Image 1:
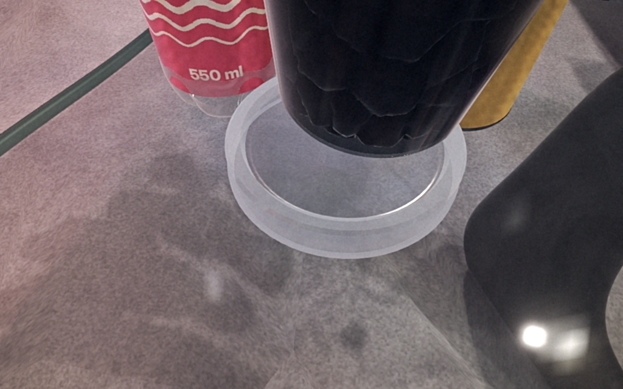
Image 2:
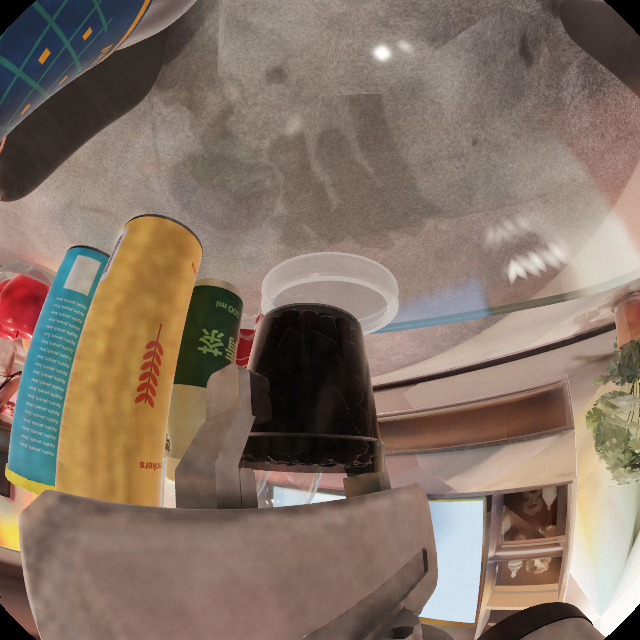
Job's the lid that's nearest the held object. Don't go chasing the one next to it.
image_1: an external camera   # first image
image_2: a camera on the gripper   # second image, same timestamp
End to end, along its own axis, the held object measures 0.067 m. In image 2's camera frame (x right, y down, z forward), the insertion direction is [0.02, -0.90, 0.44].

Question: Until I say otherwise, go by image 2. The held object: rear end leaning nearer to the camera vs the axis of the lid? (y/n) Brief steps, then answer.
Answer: If it were straight, the held object would be seen about 66° from end-on
It's seen about 62° from end-on
Its rear end leans 66 - 62 = 4° nearer to the camera, so its leading end points further from the camera
Final answer: Yes
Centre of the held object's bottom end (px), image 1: (370, 90)
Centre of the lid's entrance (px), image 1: (344, 131)
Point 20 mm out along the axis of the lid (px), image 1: (350, 71)
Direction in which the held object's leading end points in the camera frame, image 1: [-0.04, 0.56, 0.83]
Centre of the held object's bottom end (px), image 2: (309, 330)
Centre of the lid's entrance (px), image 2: (329, 313)
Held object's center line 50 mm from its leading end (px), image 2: (306, 434)
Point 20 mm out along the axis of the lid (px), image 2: (329, 351)
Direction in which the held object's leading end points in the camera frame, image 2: [0.02, -0.87, 0.50]
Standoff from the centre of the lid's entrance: 9.1 mm
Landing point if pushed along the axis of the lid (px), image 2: (310, 313)
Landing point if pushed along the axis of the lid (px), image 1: (366, 115)

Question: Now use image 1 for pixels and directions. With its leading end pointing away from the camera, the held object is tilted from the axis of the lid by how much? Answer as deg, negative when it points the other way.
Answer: 2
